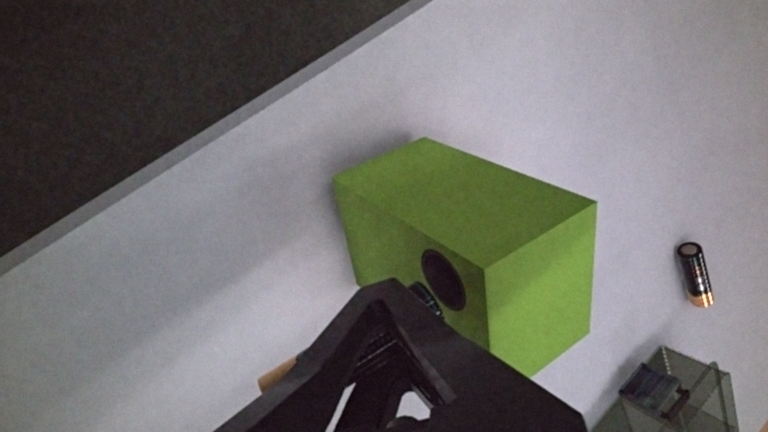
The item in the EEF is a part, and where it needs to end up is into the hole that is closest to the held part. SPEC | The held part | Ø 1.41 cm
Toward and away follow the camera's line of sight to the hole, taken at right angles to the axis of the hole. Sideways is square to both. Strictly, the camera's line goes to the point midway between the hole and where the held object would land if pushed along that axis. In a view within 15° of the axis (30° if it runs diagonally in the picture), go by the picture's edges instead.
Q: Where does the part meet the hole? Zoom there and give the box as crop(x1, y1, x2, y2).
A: crop(340, 230, 480, 370)
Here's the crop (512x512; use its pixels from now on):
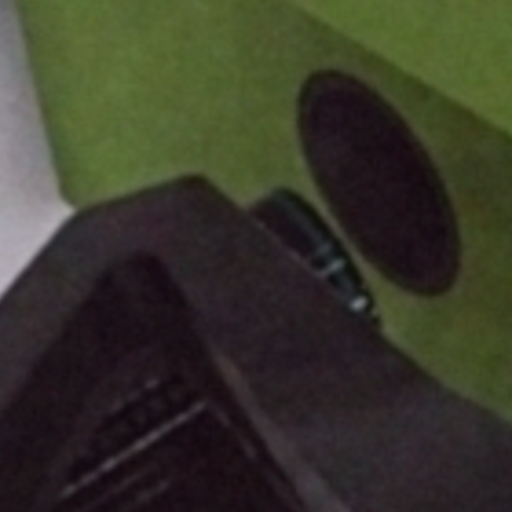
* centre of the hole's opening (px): [375, 183]
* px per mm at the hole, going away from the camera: 6.2
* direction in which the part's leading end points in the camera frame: [0.84, -0.48, 0.24]
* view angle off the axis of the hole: 63°
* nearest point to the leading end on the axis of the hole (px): [325, 212]
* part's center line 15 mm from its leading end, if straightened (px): [169, 361]
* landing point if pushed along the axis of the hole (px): [381, 233]
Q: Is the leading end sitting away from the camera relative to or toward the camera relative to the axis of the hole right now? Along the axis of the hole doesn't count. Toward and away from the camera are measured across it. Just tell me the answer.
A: away
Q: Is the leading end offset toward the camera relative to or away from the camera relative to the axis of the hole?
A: away
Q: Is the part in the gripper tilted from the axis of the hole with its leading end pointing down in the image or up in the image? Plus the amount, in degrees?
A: up, 1°
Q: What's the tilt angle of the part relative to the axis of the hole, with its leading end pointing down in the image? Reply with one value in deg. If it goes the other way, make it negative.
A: -1
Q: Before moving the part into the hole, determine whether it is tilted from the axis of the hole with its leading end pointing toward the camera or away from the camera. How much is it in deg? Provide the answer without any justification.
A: toward, 11°
